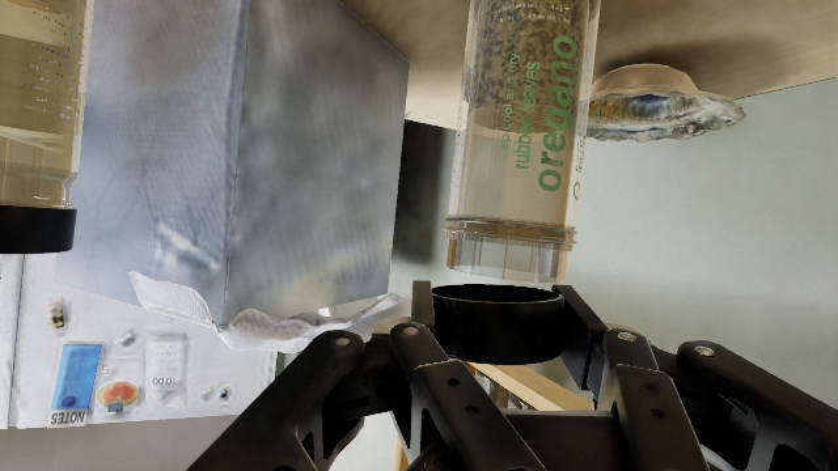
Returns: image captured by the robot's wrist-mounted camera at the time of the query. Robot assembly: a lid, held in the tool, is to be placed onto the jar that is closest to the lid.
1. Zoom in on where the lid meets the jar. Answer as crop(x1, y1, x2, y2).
crop(360, 170, 590, 400)
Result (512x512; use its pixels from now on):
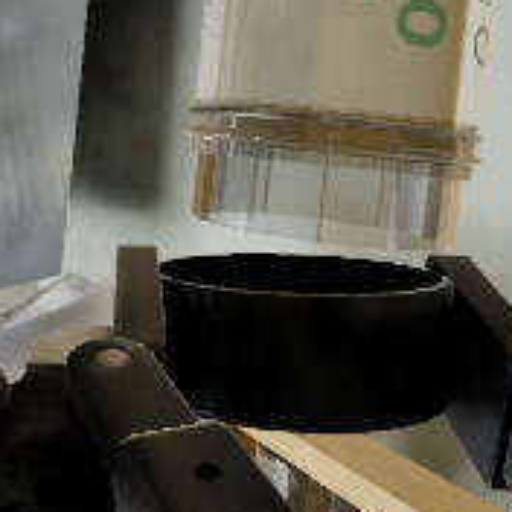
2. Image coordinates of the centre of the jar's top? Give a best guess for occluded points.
(319, 230)
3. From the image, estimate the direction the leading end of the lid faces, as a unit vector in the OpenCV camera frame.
[0.01, -1.00, -0.01]
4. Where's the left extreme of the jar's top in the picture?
(191, 214)
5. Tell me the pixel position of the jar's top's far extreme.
(319, 220)
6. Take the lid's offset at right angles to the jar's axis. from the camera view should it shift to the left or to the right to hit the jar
to the right
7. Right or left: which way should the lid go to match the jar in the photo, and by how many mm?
Right, 3 mm
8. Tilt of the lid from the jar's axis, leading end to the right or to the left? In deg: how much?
left, 5 deg
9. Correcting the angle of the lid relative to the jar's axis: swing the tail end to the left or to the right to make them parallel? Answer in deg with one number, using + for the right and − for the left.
-5
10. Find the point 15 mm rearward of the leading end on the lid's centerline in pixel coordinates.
(293, 360)
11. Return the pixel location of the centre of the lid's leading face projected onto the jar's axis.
(314, 270)
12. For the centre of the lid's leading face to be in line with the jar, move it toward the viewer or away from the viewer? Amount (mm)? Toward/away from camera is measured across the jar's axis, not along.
Can't tell exactly from this view: probably between 9 mm toward and 14 mm away. I'd look again from closer, or from another side.
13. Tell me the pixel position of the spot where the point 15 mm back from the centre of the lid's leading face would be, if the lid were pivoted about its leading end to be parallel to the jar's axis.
(285, 360)
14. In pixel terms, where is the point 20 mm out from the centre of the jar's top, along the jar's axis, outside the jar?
(306, 346)
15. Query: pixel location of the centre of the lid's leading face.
(295, 271)
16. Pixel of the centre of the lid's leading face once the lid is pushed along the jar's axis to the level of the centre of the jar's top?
(299, 229)
